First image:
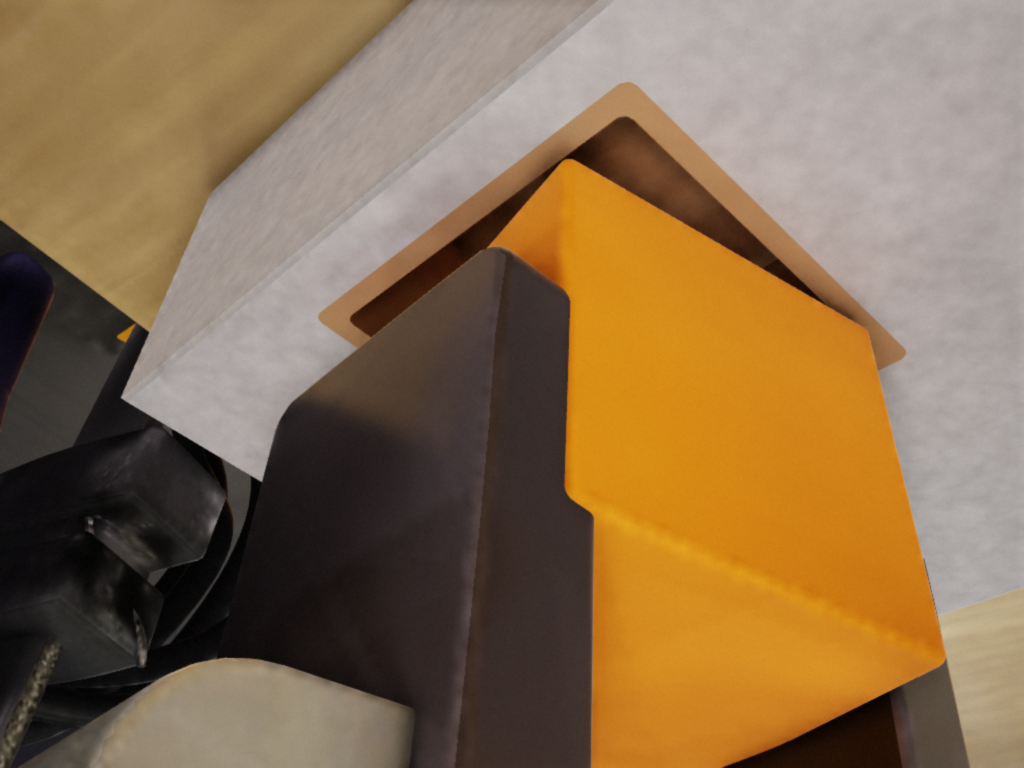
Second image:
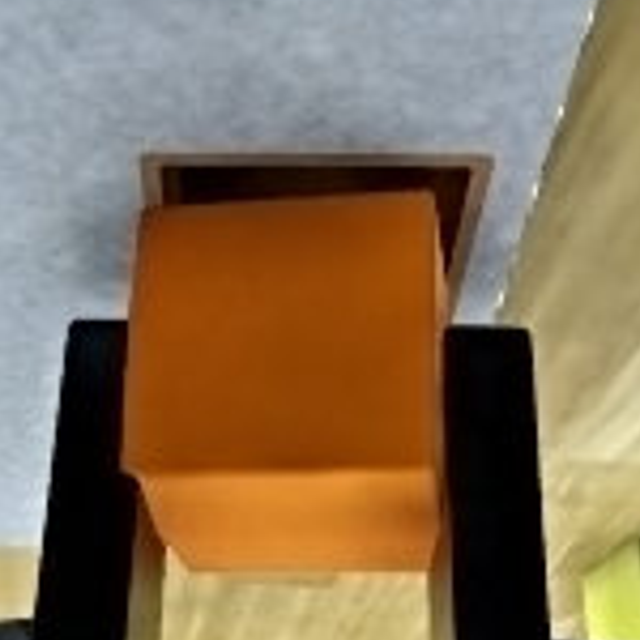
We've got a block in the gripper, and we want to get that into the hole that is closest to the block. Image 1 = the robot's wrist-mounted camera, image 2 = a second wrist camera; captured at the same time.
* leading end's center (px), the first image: (607, 358)
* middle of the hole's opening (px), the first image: (606, 335)
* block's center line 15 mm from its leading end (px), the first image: (611, 529)
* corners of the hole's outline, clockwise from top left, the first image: (345, 319), (625, 111), (876, 352), (592, 494)
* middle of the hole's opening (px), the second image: (309, 254)
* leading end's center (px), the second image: (306, 271)
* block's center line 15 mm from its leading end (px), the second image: (300, 415)
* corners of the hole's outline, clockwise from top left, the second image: (158, 164), (473, 167), (434, 328), (175, 325)
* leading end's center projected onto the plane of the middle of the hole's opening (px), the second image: (306, 254)
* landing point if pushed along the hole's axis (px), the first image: (608, 338)
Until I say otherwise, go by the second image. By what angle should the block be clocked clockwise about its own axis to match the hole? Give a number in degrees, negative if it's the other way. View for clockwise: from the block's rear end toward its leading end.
11
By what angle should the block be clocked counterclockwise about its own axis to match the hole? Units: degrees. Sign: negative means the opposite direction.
-11
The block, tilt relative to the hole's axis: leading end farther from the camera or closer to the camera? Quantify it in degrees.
3° closer
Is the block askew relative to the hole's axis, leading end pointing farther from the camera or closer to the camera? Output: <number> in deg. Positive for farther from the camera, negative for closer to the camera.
-3
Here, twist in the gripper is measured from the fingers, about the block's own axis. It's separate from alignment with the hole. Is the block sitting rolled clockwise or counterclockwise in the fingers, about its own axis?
counterclockwise
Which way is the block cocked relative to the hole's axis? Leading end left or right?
right
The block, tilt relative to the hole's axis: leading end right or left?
right
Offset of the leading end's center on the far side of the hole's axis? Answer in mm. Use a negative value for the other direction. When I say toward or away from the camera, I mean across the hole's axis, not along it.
0
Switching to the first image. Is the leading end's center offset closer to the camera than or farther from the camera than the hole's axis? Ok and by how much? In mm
0 mm
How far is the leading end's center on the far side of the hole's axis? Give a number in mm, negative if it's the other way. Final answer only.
0
